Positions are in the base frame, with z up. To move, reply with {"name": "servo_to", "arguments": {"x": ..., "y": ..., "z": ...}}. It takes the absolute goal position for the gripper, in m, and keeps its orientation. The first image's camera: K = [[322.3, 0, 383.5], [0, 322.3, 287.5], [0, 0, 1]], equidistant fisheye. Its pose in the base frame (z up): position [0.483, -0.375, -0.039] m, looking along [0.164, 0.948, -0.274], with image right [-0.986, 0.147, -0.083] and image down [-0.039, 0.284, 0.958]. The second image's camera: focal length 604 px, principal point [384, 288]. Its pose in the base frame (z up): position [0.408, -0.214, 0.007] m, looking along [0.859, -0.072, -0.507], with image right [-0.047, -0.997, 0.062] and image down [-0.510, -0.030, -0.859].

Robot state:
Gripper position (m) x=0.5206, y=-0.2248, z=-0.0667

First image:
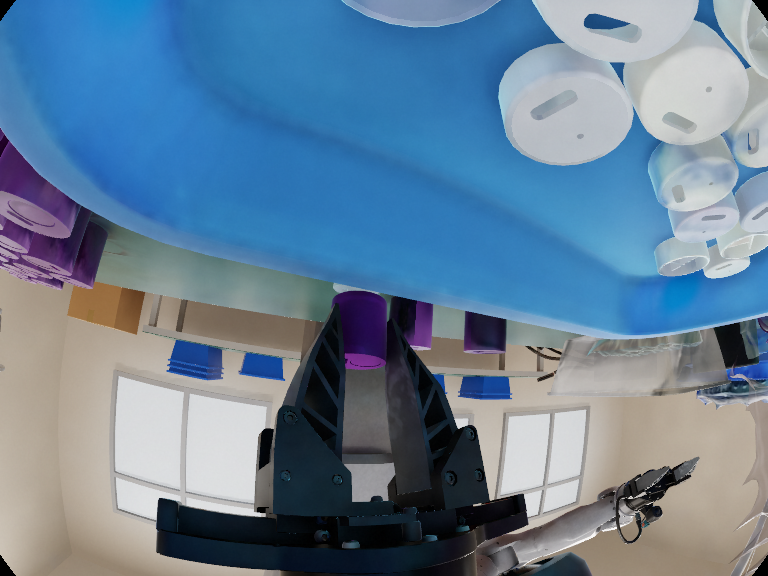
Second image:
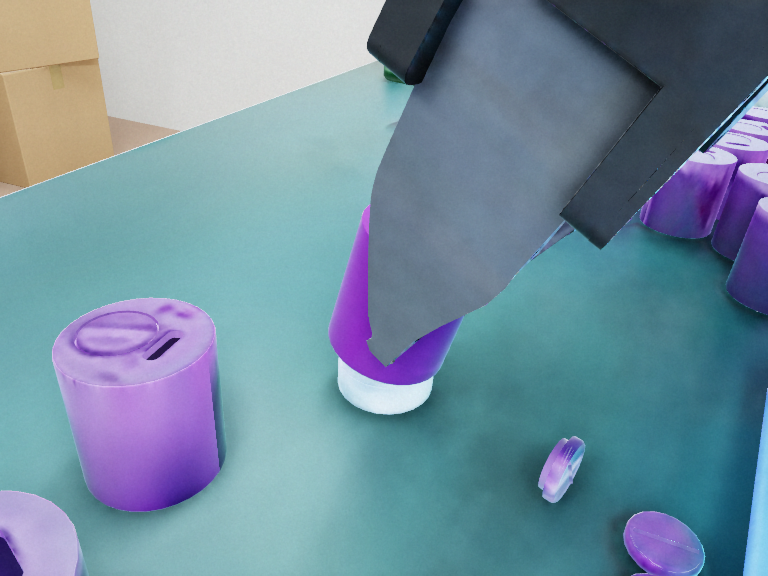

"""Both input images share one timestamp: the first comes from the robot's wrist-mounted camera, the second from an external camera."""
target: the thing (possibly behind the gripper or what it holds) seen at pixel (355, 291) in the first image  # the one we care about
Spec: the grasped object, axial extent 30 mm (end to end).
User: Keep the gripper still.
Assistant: {"name": "servo_to", "arguments": {"x": 0.5206, "y": -0.2248, "z": -0.0667}}
